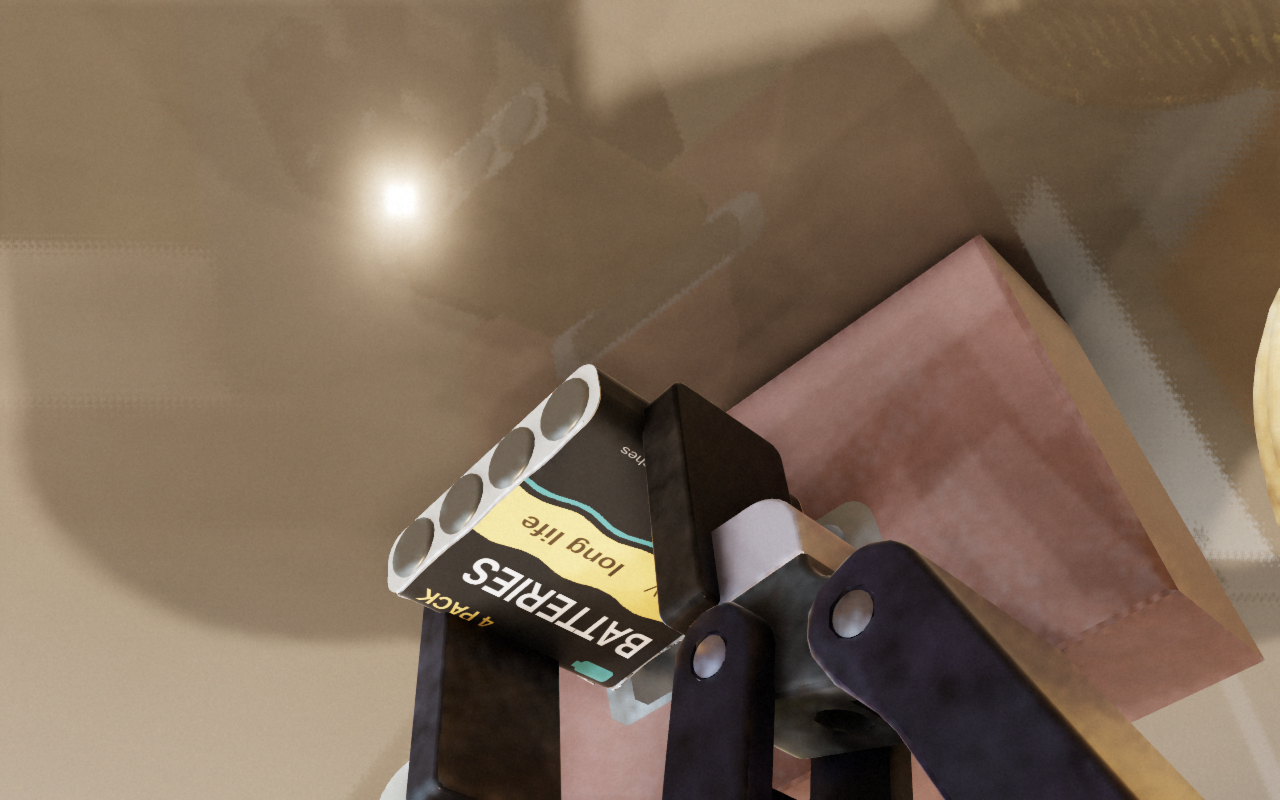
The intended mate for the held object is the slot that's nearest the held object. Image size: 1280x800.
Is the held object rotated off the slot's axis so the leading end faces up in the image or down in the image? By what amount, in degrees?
down, 2 degrees
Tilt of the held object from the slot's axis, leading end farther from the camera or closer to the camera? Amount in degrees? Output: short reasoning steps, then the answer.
If it were straight, the held object would be seen about 44° from end-on
It's seen about 51° from end-on
Its back end leans 51 - 44 = 7° farther from the camera, so its leading end points closer to the camera
Answer: closer, 7 degrees
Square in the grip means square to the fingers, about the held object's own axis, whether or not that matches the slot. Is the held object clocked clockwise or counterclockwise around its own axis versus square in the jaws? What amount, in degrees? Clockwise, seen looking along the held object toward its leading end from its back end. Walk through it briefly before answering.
Across its leading end, its midline runs from x=601, y=671 to x=807, y=514
Square in the fingers, that would run from x=601, y=667 to x=808, y=519
So it's rolled about 2° counterclockwise
Answer: counterclockwise, 2 degrees
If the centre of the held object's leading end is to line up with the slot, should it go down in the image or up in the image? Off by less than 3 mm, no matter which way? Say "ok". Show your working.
Leading end at x=699, y=597, slot at x=734, y=616
Gap along the axis ≈ 9.4 mm
Pushed straight in, it lands at x=736, y=614
Its miss has a component of 2.7 px up in the image
Scale that way ≈ 6.28 px/mm
Offset = 2.7 / 6.28 = 0.4 mm
Answer: ok
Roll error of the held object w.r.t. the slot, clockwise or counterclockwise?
counterclockwise
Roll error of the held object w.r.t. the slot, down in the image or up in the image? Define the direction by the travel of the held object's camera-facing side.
up
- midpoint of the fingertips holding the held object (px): x=601, y=527
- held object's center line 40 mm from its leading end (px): x=499, y=489
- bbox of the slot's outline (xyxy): [625, 516, 860, 711]
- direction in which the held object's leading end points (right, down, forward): [0.71, 0.46, 0.53]
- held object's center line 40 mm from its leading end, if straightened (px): x=511, y=508
